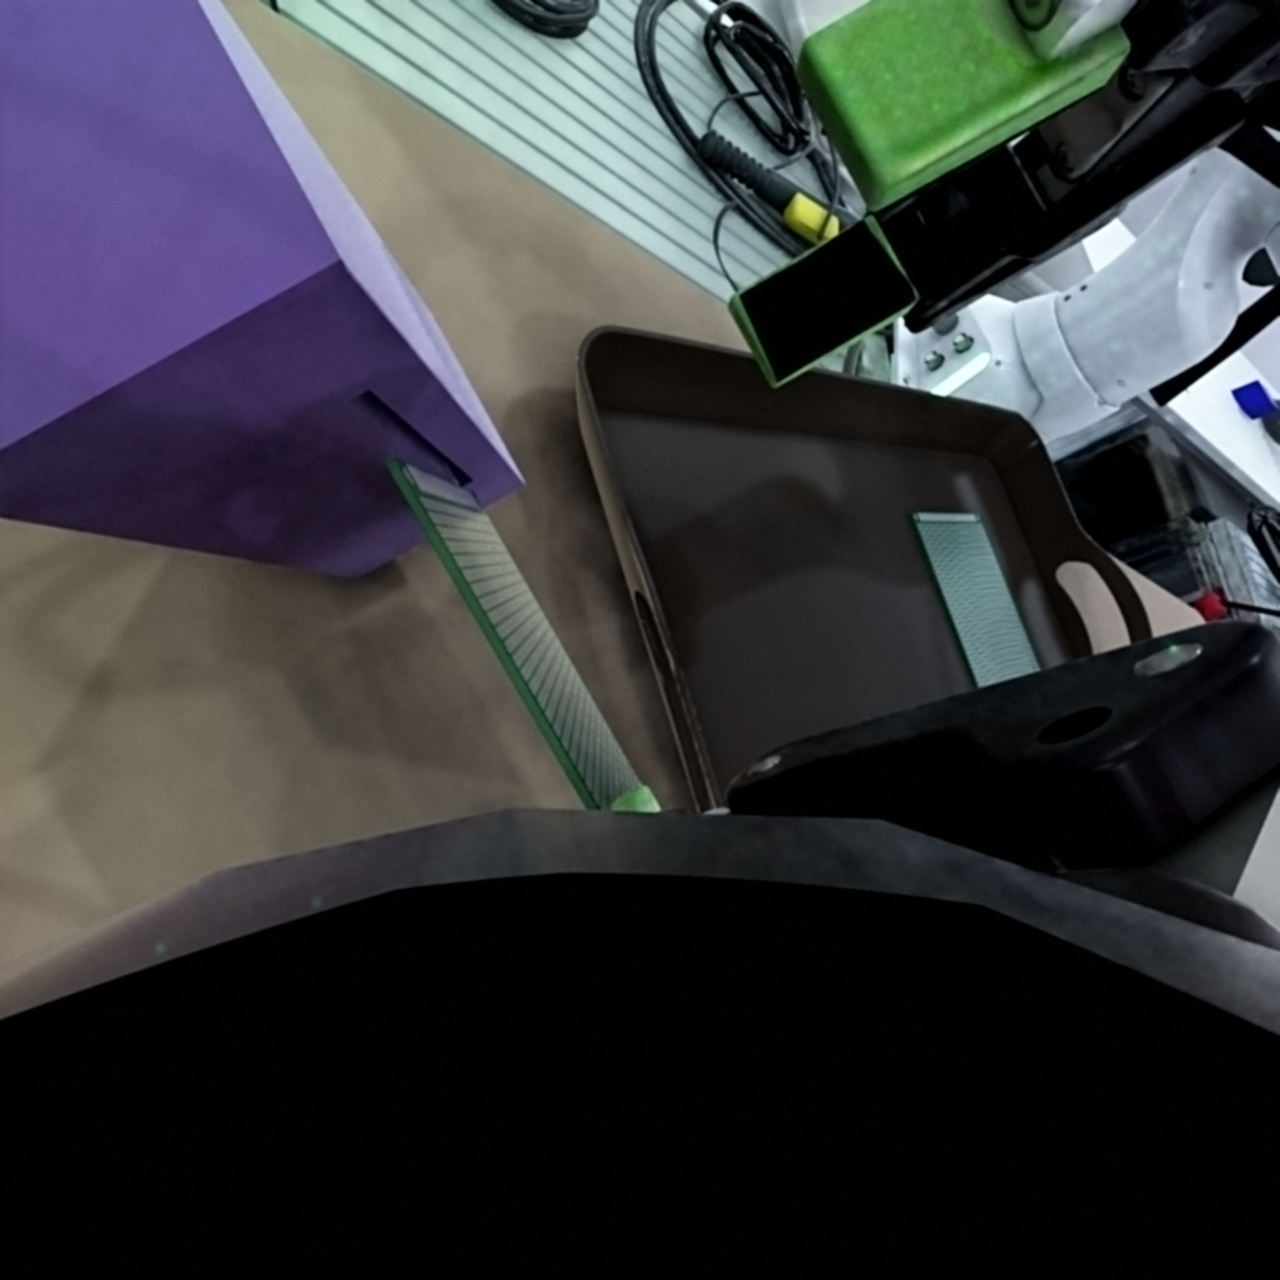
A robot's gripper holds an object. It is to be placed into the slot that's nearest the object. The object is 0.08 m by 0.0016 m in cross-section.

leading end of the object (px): (439, 479)
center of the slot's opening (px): (425, 450)
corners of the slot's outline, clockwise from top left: (348, 401), (369, 389), (473, 480), (460, 487)
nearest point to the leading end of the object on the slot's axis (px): (445, 485)
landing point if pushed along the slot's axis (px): (419, 443)

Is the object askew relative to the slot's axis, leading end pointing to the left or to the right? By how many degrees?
left, 1°

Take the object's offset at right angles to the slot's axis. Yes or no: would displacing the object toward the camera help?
No

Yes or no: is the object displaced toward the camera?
Yes

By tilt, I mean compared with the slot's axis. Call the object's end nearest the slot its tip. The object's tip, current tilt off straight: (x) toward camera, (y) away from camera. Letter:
x

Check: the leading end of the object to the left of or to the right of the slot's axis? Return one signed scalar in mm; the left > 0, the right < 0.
0.5
